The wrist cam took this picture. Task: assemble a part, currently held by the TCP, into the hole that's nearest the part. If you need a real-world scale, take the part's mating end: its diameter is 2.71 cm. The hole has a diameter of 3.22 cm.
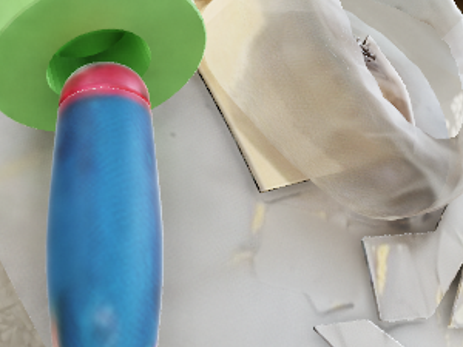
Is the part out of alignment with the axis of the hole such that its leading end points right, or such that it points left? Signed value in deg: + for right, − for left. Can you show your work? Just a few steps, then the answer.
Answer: Leading end at (104, 81)
50 mm back along its center line: (104, 241)
If it were straight, that would be at (153, 233)
The difference has a component of 49.7 px left
At about 4.0 px/mm, that's 49.7 / 4.0 = 12.4 mm
Its tail end leans asin(12.4 / 50) = 14° that way, so its leading end points right
Answer: 14
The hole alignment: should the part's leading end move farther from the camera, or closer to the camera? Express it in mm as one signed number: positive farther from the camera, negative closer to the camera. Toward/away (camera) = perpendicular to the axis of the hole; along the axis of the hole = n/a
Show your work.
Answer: Leading end at (104, 81), hole at (99, 67)
Gap along the axis ≈ 6.1 mm
Pushed straight in, it lands at (99, 67)
Its miss has a component of 0.3 px closer to the camera
Scale that way ≈ 2.09 px/mm
Offset = 0.3 / 2.09 = 0.1 mm
Answer: 0.1
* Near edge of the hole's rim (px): (87, 32)
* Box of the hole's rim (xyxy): [46, 29, 150, 100]
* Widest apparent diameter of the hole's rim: 107 px
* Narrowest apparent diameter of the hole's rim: 67 px
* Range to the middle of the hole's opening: 13.6 cm
